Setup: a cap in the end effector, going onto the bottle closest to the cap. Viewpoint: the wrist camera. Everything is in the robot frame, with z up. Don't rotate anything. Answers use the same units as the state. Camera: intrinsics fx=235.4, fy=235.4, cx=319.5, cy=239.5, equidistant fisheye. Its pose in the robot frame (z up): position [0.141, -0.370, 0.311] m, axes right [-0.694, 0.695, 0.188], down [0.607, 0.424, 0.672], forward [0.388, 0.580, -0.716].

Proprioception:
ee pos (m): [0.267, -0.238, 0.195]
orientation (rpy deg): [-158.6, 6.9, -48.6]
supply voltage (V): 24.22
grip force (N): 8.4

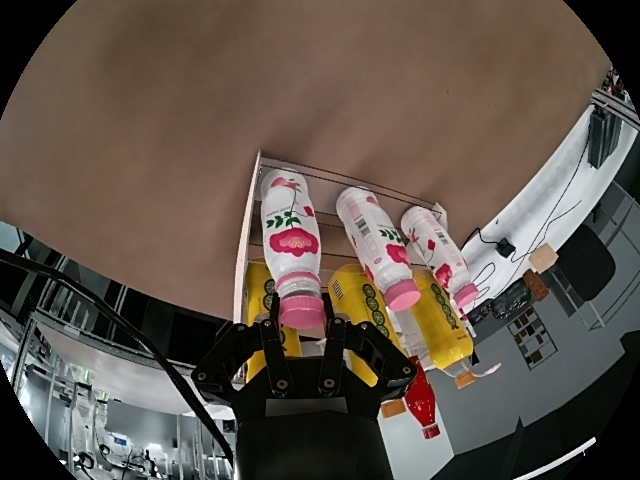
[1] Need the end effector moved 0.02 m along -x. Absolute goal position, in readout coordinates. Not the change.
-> [0.247, -0.238, 0.195]

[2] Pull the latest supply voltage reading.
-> 24.22 V
